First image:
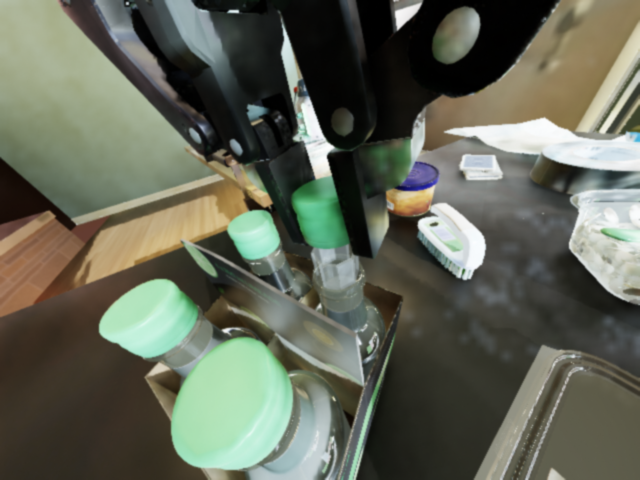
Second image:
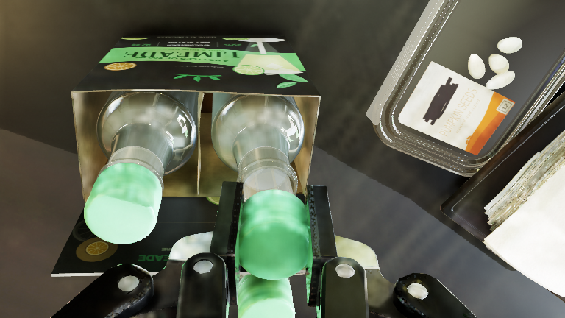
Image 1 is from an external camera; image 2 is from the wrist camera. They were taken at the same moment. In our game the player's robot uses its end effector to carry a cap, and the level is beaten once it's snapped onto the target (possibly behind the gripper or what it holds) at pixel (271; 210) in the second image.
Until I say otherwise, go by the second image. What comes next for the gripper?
Tilt the cap's back end 5.7° right, pivoting on its leading end. Shift the cap 2.8 mm away from the camera. Then push it straight on.
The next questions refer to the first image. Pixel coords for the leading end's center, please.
[334, 229]
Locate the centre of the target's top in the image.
[334, 249]
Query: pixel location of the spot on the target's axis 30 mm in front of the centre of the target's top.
[323, 184]
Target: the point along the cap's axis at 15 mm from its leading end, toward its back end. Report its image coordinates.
[325, 196]
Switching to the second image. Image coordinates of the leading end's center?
[273, 218]
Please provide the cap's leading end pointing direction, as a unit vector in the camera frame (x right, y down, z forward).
[-0.02, -0.47, 0.88]
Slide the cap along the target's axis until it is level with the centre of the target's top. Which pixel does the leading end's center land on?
[271, 204]
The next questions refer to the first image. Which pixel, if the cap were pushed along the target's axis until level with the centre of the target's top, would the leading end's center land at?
[336, 245]
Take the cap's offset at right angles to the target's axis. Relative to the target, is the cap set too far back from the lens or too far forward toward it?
Too far back from the lens, 2.4 mm.
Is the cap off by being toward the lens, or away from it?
Away from the lens, 2.4 mm.
